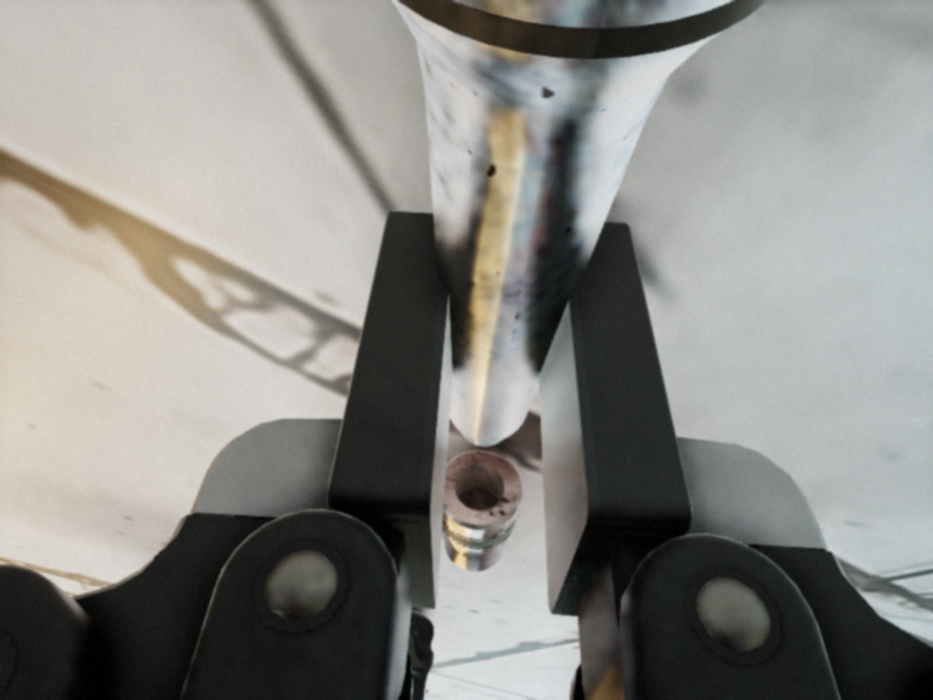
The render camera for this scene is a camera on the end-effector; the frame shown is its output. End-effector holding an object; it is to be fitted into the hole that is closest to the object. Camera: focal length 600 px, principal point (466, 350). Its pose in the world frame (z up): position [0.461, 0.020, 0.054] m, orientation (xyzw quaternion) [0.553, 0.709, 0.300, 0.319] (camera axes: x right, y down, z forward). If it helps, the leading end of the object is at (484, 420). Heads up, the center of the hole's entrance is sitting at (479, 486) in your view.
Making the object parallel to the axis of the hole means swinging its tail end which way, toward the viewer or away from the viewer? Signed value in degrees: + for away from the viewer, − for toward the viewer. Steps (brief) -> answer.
If it were straight, the object would be seen about 31° from end-on
It's seen about 15° from end-on
Its tail end leans 31 - 15 = 16° toward the viewer, so its leading end points away from the viewer
=> 16
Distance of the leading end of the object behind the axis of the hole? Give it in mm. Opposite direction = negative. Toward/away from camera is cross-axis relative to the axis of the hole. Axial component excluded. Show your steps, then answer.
Leading end at (484, 420), hole at (479, 486)
Gap along the axis ≈ 34.5 mm
Pushed straight in, it lands at (478, 492)
Its miss has a component of 5.5 px toward the viewer
Scale that way ≈ 3.68 px/mm
Offset = 5.5 / 3.68 = 1.5 mm
=> -1.5
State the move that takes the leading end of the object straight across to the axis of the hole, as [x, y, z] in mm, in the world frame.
[0.0, 0.2, -1.5]
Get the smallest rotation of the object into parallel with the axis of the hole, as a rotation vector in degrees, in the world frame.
[3, -17, 1]
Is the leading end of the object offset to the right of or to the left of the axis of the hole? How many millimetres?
left, 0.3 mm
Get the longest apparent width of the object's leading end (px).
53 px
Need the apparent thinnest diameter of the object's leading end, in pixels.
52 px
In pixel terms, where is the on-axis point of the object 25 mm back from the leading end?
(490, 382)
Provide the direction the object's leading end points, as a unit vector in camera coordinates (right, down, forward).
[-0.01, 0.36, 0.93]
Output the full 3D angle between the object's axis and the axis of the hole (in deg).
17°
